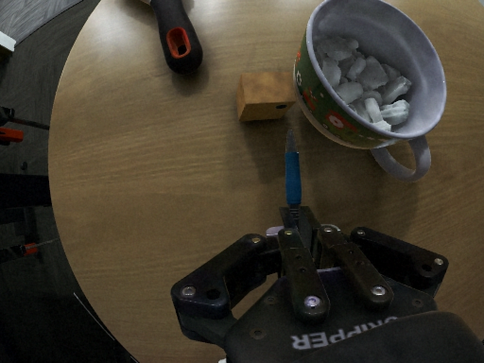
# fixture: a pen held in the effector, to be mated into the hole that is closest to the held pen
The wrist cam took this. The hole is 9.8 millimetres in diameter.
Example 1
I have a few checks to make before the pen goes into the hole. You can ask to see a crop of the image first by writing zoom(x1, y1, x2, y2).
zoom(220, 70, 340, 190)
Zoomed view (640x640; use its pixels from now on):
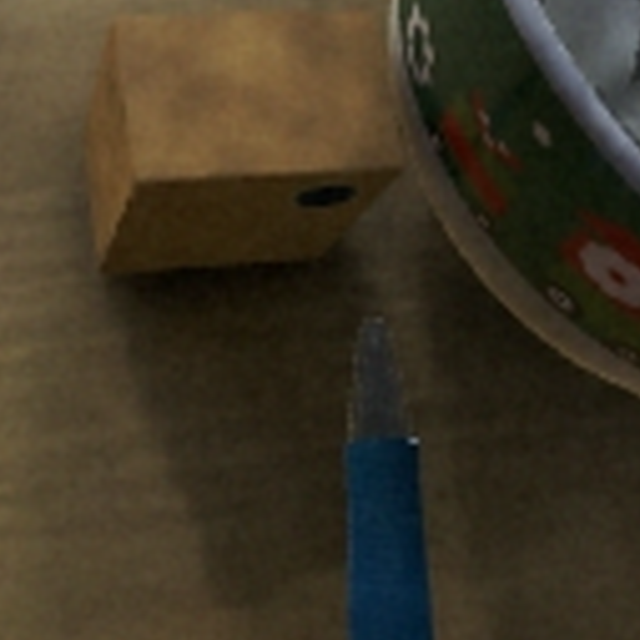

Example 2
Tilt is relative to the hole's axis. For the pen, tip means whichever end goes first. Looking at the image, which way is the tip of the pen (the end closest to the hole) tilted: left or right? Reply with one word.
right

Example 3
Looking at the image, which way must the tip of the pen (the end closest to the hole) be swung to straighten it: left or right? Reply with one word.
left

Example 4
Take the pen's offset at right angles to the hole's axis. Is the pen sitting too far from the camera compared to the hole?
No

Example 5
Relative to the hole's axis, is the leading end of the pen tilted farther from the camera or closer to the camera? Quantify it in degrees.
2° farther

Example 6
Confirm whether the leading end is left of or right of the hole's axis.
right

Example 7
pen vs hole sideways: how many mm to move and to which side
4.0 mm, left

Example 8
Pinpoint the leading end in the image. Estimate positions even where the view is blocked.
[374, 321]

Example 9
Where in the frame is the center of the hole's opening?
[325, 196]

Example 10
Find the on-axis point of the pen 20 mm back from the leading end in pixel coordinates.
[381, 465]

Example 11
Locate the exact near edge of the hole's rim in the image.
[323, 186]

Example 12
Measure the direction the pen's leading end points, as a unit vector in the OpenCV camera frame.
[-0.02, -1.00, 0.03]

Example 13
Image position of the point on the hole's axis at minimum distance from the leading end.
[348, 339]

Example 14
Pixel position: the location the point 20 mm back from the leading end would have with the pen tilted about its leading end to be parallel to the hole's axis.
[395, 464]

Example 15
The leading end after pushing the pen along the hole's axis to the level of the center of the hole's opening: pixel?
[349, 172]
